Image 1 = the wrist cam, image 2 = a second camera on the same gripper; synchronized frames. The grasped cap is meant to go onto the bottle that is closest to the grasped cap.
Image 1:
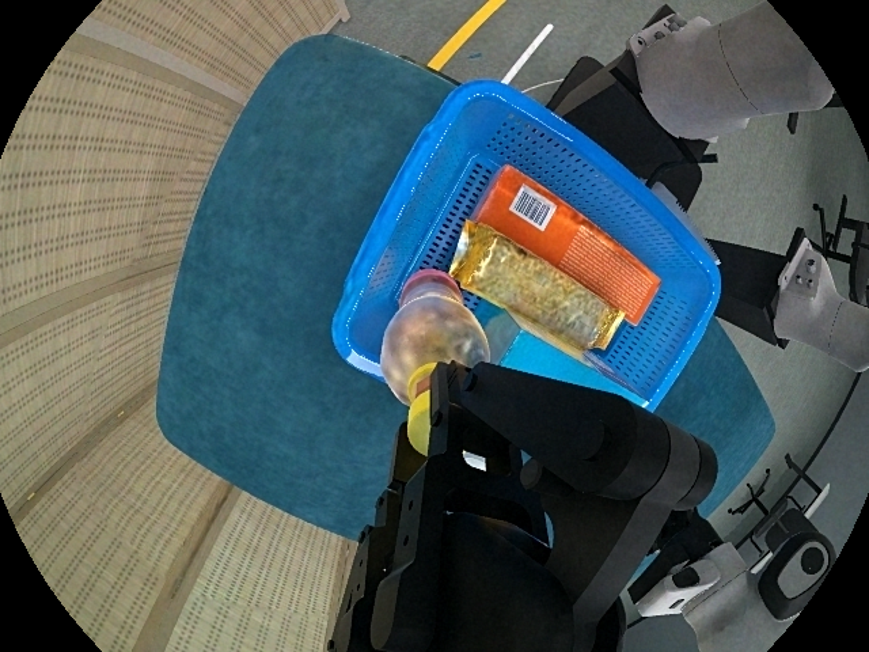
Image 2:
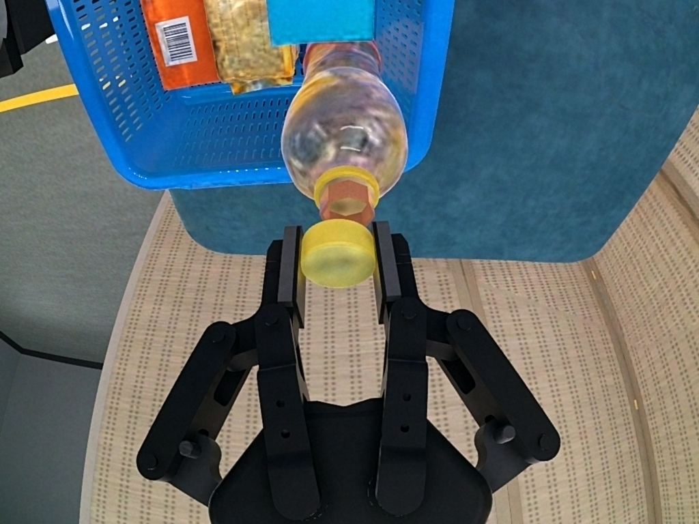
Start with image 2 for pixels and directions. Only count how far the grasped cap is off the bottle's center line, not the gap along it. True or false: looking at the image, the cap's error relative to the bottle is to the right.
False

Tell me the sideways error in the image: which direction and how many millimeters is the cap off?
Left, 4.3 mm

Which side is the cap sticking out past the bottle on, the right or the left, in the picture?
left
